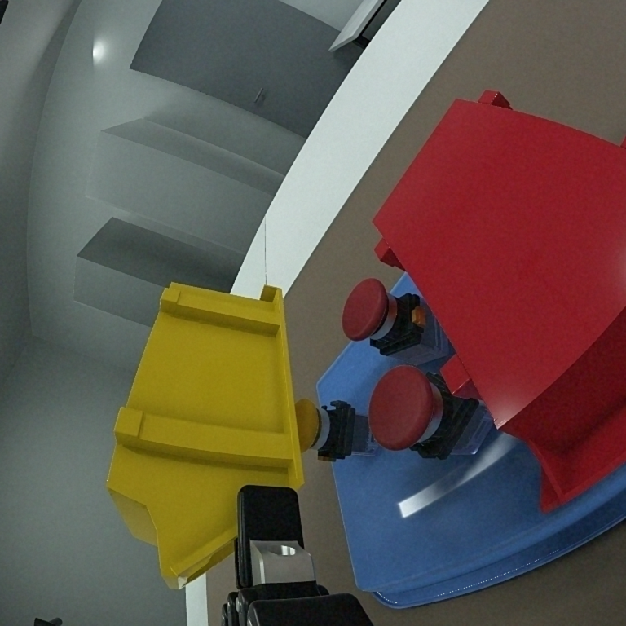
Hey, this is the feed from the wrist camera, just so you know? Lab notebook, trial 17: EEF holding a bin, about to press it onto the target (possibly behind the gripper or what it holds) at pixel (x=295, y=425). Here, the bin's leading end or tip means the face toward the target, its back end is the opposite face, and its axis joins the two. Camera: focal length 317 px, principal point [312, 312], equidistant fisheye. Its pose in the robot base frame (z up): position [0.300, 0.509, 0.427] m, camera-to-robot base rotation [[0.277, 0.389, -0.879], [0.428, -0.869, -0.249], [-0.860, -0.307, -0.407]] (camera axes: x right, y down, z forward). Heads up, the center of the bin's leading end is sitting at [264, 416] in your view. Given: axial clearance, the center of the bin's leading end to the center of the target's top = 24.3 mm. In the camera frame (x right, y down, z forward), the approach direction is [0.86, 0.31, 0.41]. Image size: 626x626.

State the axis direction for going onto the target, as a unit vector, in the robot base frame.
[0.00, 0.00, -1.00]

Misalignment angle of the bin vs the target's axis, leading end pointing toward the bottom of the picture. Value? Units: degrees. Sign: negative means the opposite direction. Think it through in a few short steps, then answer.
Leading end at [264, 416]
50 mm back along its center line: [188, 404]
If it were straight, that would be at [189, 399]
The difference has a component of 6.0 px toward the bottom of the picture
At about 1.59 px/mm, that's 6.0 / 1.59 = 3.8 mm
Its back end leans asin(3.8 / 50) = 4° that way, so its leading end points toward the top of the picture
=> -4

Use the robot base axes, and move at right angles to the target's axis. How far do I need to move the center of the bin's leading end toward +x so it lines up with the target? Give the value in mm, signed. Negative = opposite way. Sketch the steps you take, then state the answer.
Move toward the bottom of the picture ≈ 2.0 mm, along [0.62, -0.79, 0.00]
Move further from the camera ≈ 1.8 mm, along [-0.79, -0.62, 0.00]
x: 2.0 × 0.62 + 1.8 × -0.79 = -0.2 mm
=> -0.2

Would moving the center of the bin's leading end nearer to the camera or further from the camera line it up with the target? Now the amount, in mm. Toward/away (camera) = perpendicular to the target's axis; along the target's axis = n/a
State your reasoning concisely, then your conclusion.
Leading end at [264, 416], target at [295, 425]
Gap along the axis ≈ 24.3 mm
Pushed straight on, it lands at [297, 422]
Its miss has a component of 1.2 px nearer to the camera
Scale that way ≈ 0.65 px/mm
Offset = 1.2 / 0.65 = 1.8 mm
=> 1.8 mm further

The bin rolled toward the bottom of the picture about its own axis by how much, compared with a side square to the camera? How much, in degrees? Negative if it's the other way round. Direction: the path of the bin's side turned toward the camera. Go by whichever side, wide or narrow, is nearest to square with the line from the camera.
-35

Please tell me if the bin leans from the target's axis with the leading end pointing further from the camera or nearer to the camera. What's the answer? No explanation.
Nearer

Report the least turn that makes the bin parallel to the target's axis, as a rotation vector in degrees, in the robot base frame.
[-8, 3, 0]
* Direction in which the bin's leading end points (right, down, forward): [0.93, 0.20, 0.31]
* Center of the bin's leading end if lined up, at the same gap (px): [263, 419]
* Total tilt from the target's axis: 9°
